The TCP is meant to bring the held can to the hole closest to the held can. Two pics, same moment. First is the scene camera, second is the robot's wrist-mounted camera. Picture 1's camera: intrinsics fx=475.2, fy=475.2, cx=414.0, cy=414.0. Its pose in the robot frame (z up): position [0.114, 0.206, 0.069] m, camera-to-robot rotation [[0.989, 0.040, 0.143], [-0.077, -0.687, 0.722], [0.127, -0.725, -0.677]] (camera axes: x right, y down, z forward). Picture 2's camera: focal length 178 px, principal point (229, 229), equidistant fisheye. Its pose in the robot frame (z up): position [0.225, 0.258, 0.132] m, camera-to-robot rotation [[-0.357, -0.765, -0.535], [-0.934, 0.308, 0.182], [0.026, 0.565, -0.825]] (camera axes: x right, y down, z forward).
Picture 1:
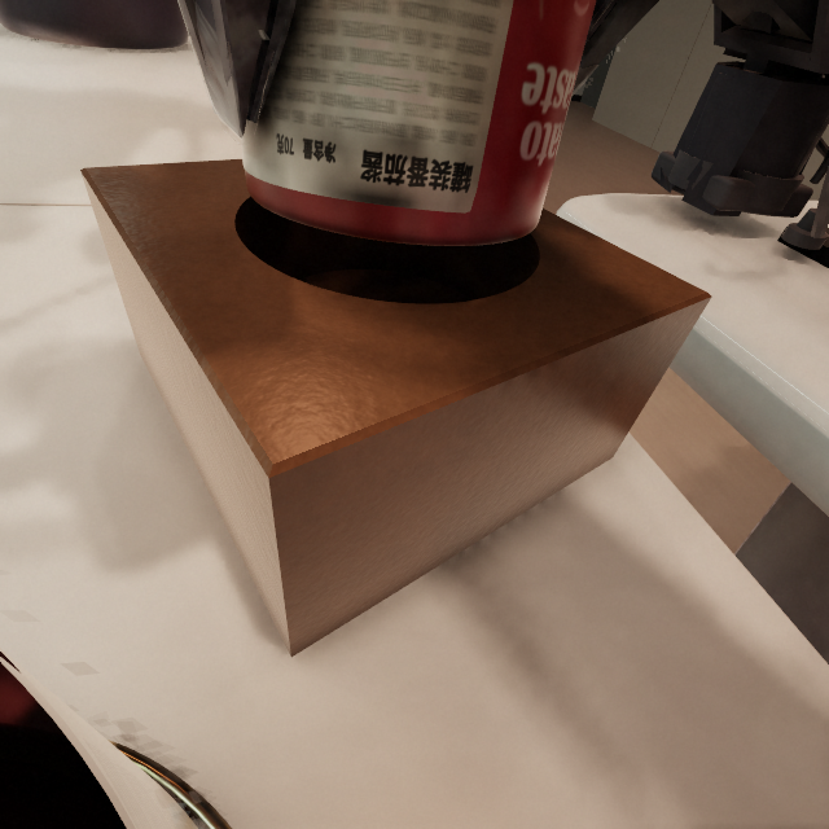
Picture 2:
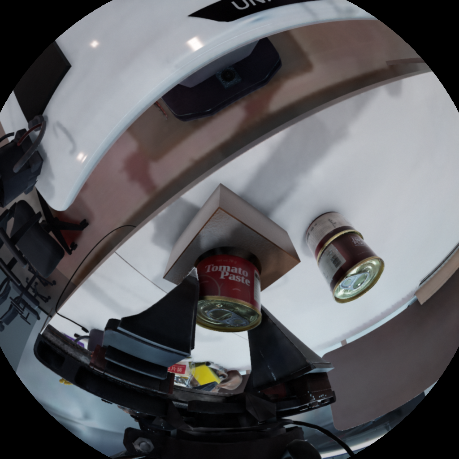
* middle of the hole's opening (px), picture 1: (392, 225)
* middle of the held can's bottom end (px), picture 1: (396, 203)
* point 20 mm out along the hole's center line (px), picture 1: (404, 102)
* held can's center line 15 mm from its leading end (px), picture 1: (404, 108)
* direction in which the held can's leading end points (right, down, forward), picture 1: [-0.12, 0.81, 0.58]
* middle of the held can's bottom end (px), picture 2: (227, 276)
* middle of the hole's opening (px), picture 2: (227, 272)
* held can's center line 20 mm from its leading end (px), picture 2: (224, 296)
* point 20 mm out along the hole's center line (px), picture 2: (228, 292)
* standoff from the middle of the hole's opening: 4.0 mm
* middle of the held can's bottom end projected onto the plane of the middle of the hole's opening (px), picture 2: (227, 272)
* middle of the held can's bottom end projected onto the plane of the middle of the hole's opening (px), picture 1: (394, 225)
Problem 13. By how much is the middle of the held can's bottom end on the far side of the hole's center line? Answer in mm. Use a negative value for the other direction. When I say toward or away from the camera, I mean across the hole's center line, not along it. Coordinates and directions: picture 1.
0.1
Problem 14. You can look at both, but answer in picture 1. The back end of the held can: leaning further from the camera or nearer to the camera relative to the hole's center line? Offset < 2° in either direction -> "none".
further
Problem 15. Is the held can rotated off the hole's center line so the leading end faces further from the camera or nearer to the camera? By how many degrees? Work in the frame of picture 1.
7° nearer
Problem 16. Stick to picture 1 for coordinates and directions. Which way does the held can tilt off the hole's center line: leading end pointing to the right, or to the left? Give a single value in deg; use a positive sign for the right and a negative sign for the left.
1
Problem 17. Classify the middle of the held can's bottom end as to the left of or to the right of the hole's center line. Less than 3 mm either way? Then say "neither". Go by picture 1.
neither
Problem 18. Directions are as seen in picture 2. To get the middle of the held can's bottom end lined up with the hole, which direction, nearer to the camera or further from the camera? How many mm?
0.2 mm further
